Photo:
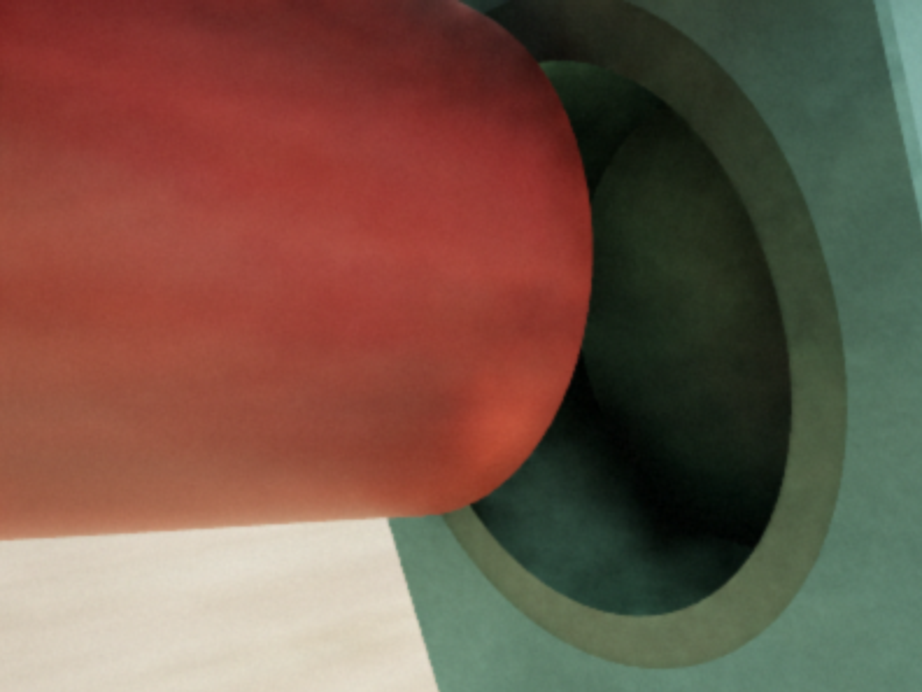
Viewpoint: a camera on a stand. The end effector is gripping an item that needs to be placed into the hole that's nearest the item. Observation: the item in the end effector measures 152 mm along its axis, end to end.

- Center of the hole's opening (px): (573, 356)
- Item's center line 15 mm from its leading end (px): (228, 226)
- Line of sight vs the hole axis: 46 degrees
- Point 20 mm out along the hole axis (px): (357, 391)
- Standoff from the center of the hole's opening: 8.6 mm
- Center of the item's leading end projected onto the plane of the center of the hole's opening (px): (495, 261)
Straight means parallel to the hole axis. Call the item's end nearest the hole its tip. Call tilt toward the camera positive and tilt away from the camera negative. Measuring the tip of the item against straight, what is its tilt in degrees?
-7°
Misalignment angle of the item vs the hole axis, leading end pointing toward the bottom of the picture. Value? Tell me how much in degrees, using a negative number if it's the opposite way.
+12
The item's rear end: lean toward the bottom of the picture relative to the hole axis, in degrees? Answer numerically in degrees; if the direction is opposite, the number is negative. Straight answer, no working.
-12
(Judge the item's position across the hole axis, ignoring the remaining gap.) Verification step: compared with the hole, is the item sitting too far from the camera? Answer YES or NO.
YES
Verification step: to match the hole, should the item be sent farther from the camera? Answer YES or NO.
NO
